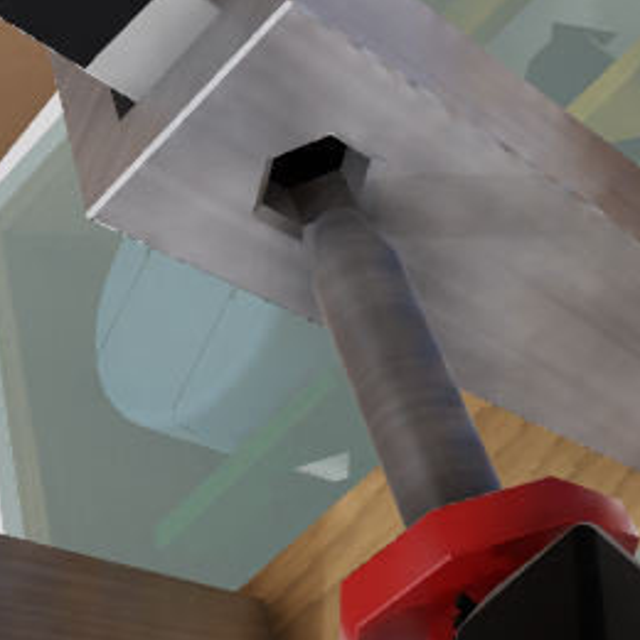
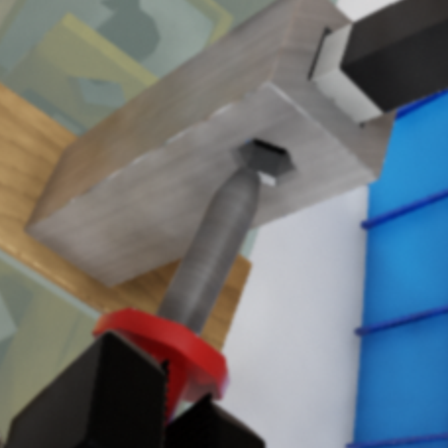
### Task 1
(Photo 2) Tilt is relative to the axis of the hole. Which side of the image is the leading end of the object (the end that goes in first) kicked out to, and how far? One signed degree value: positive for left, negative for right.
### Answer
-4°
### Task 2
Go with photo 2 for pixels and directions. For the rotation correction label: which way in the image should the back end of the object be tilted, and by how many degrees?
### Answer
Right, 4°
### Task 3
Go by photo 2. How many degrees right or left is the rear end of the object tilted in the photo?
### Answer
4° left.
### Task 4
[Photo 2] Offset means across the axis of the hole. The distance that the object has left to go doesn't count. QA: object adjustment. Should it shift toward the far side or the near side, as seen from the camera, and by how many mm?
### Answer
Near side, 0.9 mm
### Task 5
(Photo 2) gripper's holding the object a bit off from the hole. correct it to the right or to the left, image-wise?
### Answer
to the right
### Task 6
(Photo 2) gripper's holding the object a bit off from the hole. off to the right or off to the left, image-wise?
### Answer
to the left
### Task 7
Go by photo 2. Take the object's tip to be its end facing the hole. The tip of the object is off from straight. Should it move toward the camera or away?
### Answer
away
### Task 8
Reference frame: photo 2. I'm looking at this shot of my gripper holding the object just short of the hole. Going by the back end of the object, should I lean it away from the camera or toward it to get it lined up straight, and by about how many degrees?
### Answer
Toward the camera, 2°
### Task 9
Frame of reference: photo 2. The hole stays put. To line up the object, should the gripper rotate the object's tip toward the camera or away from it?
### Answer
Rotate the tip 2° away from the camera.
